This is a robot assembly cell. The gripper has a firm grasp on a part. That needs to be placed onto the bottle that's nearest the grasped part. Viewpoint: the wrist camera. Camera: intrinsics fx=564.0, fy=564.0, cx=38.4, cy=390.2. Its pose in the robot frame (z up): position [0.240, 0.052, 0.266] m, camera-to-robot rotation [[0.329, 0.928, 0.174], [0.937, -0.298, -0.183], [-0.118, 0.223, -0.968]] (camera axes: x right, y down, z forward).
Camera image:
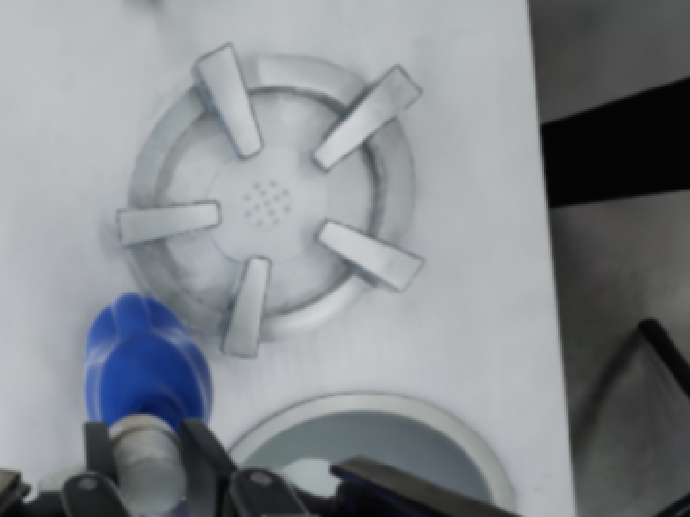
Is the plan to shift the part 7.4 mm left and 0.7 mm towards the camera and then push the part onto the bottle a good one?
No. That move goes the wrong way. Swing the part's rear end 4° left and 7° towards the camera, pivoting on its leading end. Shift the part 7.4 mm right and 0.7 mm towards the camera. Then guide it straight on.
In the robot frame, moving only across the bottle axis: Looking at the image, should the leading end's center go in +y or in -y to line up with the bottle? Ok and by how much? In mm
7.4 mm +y
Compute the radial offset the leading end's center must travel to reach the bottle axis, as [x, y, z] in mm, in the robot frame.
[-0.1, 7.4, 0.0]
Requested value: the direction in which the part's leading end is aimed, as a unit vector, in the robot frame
[-0.13, -0.06, -0.99]
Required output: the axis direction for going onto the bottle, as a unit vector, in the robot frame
[0.00, 0.00, -1.00]
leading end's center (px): x=138, y=450
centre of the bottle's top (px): x=156, y=425
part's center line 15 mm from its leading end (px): x=146, y=472
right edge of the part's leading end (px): x=178, y=440
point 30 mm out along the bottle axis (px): x=165, y=454
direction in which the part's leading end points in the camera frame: [0.02, -0.32, 0.95]
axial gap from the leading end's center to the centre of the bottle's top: 19.3 mm
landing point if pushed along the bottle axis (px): x=135, y=432
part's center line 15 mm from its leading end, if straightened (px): x=141, y=467
